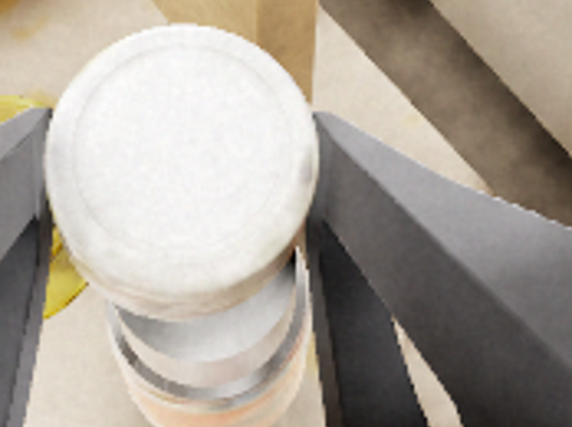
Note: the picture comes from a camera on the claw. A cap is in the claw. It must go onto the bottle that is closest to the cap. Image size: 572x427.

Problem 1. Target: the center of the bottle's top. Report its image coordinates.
(201, 259)
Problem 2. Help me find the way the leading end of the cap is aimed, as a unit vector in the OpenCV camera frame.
[-0.01, 0.49, 0.87]
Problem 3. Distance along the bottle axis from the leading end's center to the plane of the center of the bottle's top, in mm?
7 mm
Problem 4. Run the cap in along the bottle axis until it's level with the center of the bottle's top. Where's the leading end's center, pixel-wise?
(185, 209)
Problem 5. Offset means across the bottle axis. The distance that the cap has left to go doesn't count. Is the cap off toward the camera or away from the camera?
away from the camera
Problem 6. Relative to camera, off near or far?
Far
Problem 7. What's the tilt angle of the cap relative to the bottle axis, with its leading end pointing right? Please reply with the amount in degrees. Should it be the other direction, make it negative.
-4
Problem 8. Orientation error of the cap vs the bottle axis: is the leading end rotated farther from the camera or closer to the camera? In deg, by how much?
farther, 7 degrees
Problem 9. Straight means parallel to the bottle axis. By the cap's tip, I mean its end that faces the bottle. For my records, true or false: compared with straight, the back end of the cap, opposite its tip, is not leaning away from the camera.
True
